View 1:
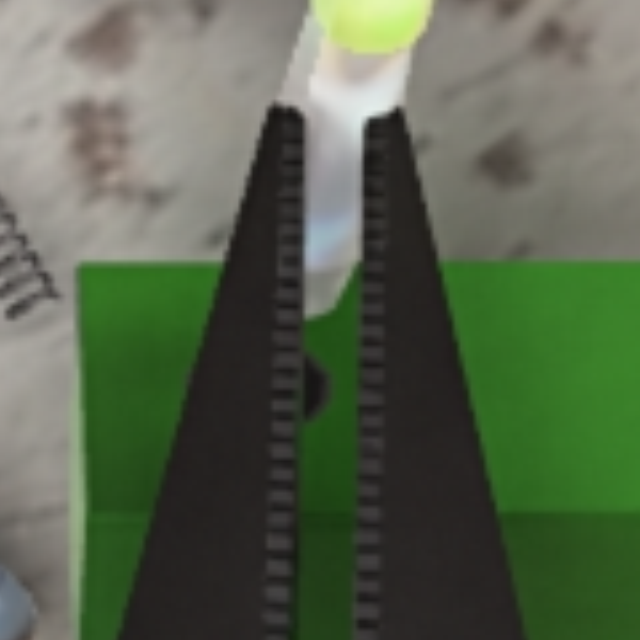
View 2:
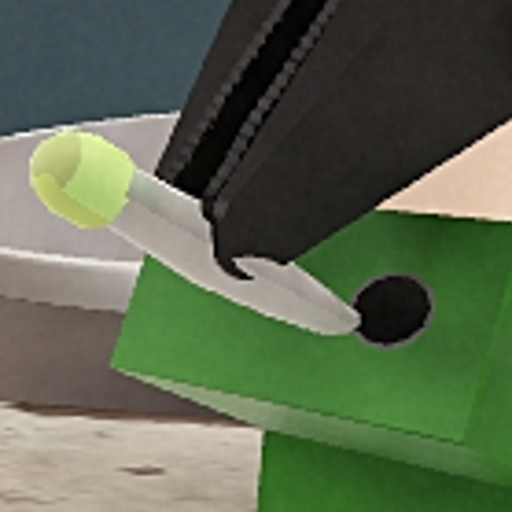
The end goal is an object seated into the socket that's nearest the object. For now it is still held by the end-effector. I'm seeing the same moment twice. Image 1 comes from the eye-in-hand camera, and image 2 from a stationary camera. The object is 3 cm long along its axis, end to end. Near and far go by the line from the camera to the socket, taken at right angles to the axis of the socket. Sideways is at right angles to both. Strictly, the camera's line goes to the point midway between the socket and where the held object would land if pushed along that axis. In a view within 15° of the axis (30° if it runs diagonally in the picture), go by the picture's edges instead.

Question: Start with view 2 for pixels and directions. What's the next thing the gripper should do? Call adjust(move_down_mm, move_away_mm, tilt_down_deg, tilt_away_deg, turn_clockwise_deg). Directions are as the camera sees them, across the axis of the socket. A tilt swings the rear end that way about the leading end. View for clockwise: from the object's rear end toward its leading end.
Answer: adjust(-2.9, -0.9, 2, -5, 0)

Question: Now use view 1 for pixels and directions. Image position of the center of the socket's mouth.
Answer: (258, 387)

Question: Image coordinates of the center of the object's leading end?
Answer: (287, 308)

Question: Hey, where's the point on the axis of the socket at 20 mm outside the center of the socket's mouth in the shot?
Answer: (285, 146)

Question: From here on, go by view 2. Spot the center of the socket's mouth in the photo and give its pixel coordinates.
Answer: (390, 310)

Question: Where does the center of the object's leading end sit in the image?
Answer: (338, 323)

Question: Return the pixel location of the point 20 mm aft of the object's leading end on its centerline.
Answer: (157, 218)

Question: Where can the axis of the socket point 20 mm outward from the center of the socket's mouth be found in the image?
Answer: (230, 220)

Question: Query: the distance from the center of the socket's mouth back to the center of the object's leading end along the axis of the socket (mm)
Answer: 3.7

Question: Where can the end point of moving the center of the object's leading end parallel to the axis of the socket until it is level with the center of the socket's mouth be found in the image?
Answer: (365, 338)

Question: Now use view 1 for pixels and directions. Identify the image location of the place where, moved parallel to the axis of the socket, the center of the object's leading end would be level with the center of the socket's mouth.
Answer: (282, 350)

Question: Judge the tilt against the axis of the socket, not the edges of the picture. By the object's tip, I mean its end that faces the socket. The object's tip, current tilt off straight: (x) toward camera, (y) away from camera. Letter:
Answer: y
